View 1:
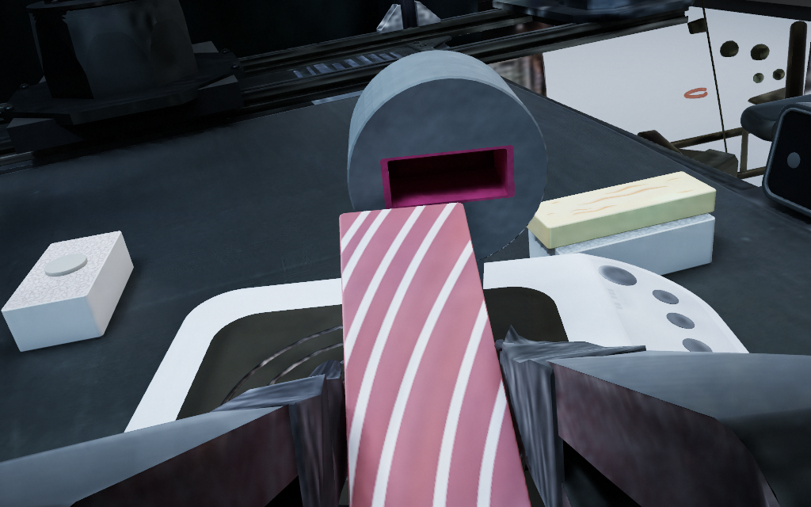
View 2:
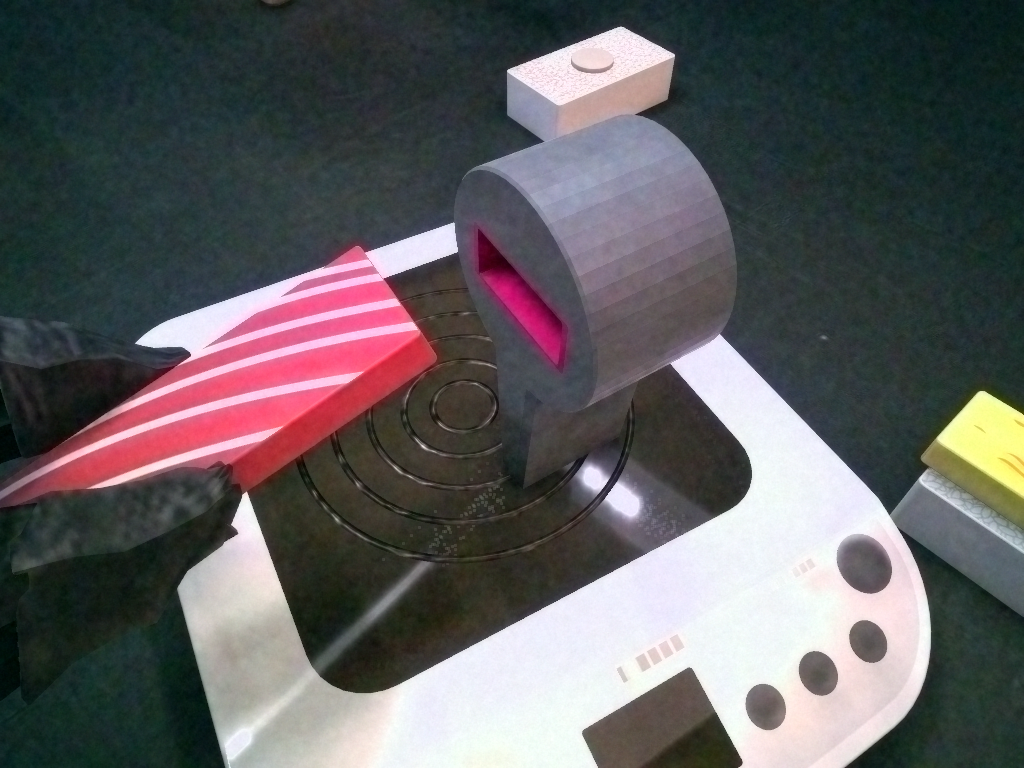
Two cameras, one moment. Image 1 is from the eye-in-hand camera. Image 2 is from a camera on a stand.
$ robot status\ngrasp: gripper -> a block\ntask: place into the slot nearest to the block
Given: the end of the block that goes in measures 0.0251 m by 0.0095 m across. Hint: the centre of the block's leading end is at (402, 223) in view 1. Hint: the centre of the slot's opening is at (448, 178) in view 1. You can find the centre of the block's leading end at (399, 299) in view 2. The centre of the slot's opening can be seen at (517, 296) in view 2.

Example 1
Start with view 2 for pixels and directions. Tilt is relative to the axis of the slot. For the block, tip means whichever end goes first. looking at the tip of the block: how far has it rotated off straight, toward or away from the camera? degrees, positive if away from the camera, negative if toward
-13°

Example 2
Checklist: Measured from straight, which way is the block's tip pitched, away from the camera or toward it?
The tip is pitched 13° toward the camera.

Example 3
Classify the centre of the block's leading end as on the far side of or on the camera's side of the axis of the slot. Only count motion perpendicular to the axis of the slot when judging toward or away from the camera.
far side

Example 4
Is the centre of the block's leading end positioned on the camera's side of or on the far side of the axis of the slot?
far side

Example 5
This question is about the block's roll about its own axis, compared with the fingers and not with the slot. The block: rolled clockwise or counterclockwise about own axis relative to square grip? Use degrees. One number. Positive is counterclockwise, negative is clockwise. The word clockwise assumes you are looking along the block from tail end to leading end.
-3

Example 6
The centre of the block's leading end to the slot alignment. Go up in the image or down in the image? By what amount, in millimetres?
7.6 mm down

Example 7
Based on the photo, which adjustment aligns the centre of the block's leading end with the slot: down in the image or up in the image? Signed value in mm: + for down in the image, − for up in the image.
7.6

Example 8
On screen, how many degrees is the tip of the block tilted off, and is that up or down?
11°, up

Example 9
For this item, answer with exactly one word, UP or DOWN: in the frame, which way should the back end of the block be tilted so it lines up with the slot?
UP
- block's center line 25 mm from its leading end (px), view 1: (413, 314)
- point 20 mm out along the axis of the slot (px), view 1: (459, 213)
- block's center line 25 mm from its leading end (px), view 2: (281, 379)
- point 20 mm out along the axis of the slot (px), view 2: (416, 340)
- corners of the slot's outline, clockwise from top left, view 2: (477, 227), (562, 323), (557, 367), (478, 273)
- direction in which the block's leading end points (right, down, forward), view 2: [0.81, -0.57, 0.10]
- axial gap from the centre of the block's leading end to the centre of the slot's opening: 17.5 mm
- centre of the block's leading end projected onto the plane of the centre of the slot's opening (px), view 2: (483, 264)
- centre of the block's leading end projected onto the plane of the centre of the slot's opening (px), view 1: (398, 192)

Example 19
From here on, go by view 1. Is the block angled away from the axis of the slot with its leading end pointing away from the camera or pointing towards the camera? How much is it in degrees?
17° towards

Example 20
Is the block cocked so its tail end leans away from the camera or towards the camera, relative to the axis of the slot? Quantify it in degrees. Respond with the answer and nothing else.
17° away
